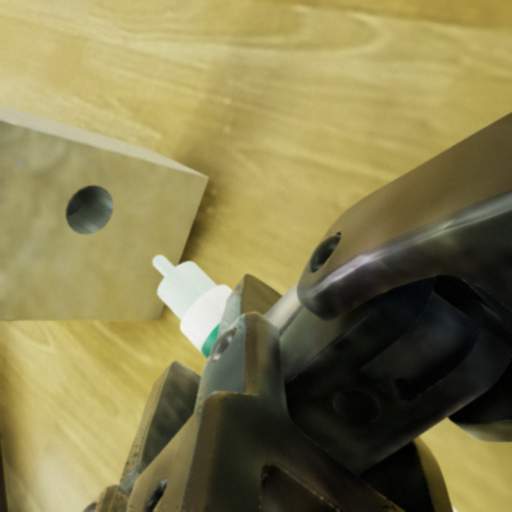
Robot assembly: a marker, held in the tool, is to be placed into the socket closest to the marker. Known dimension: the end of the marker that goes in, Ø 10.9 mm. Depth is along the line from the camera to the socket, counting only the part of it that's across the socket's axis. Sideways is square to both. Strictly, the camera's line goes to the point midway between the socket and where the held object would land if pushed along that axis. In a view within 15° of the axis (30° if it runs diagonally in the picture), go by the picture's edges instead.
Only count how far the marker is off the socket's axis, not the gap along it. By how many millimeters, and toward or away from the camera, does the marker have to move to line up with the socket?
2.1 mm toward the camera.
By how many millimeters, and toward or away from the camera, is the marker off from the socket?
2.1 mm away from the camera.
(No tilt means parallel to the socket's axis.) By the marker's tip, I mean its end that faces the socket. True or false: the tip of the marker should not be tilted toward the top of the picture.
True
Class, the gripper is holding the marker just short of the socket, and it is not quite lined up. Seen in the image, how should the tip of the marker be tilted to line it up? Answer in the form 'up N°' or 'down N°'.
down 10.4°
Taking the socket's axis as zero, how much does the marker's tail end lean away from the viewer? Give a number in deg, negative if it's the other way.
18.4
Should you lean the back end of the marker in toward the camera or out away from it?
toward
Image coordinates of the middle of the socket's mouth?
[90, 210]
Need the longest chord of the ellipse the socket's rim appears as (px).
52
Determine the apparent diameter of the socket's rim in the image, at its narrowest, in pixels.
44
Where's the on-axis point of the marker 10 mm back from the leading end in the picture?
[182, 285]
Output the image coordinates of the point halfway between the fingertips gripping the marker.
[246, 356]
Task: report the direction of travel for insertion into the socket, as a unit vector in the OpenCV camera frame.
[-0.68, -0.39, 0.62]
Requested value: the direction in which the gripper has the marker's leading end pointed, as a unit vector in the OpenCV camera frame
[-0.68, -0.64, 0.35]
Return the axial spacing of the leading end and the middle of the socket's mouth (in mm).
28.1
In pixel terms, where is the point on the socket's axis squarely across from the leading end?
[151, 251]
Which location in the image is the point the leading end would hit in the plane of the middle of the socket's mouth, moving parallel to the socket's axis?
[94, 216]
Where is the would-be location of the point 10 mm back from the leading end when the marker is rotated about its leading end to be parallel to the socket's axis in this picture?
[181, 275]
